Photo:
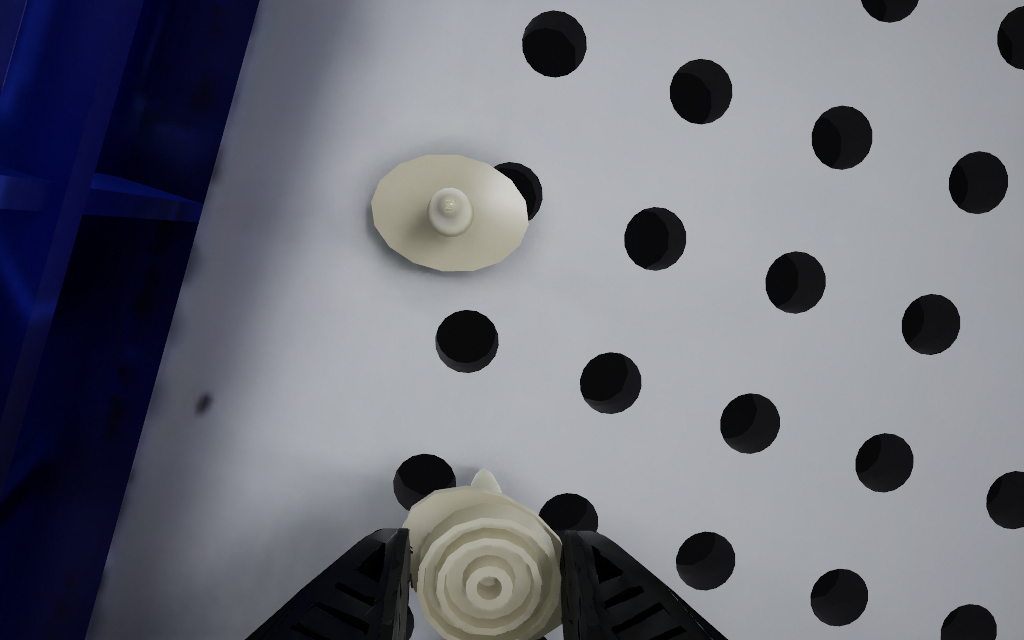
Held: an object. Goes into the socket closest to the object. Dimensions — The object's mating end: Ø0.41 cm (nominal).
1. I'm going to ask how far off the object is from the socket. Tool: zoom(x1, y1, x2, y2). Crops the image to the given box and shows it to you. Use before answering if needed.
zoom(380, 370, 650, 640)
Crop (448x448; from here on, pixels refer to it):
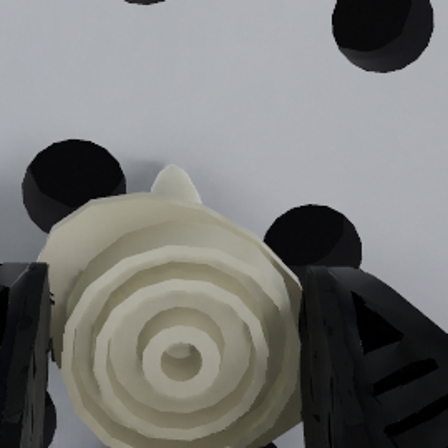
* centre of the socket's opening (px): (74, 189)
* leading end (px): (171, 163)
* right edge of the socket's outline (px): (126, 189)
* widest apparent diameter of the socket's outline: 104 px
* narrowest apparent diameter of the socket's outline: 101 px
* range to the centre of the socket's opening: 14.1 cm
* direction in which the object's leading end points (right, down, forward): [-0.05, -0.19, 0.98]
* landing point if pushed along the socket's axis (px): (170, 156)
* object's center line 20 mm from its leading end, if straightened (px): (180, 228)
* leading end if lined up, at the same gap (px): (73, 197)
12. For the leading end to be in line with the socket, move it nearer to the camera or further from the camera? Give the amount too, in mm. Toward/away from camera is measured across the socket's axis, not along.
3.2 mm further
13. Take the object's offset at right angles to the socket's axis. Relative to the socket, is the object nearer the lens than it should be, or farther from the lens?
Nearer
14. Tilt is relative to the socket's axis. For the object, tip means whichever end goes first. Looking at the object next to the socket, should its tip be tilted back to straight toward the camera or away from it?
Its tip should be tilted back away from the camera.
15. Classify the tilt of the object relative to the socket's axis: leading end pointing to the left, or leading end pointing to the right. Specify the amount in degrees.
1° right
